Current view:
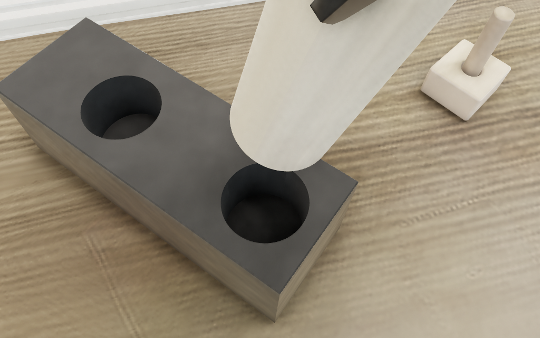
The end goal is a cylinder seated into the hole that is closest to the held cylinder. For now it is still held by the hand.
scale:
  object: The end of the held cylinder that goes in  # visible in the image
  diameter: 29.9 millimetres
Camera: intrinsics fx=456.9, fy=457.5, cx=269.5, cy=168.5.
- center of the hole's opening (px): [265, 200]
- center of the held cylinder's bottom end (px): [282, 122]
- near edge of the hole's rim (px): [262, 243]
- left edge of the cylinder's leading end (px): [229, 113]
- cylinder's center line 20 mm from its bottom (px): [303, 84]
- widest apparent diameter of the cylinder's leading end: 106 px
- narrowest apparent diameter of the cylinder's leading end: 91 px
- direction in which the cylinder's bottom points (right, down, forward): [-0.23, 0.36, 0.90]
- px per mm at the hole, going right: 2.9
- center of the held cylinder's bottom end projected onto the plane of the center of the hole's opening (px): [276, 184]
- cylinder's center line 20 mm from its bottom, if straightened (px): [286, 73]
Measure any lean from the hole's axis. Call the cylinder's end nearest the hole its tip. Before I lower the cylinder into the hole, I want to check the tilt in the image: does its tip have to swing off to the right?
Yes
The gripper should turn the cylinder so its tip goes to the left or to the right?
So the tip goes to the right.
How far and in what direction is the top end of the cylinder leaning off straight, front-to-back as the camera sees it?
7° toward the camera
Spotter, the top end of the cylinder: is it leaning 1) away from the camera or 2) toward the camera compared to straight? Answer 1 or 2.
2
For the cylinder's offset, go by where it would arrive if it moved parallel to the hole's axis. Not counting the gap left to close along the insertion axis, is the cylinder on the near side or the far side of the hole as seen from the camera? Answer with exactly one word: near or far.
far
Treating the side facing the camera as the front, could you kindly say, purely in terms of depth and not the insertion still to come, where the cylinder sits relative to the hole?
Behind it
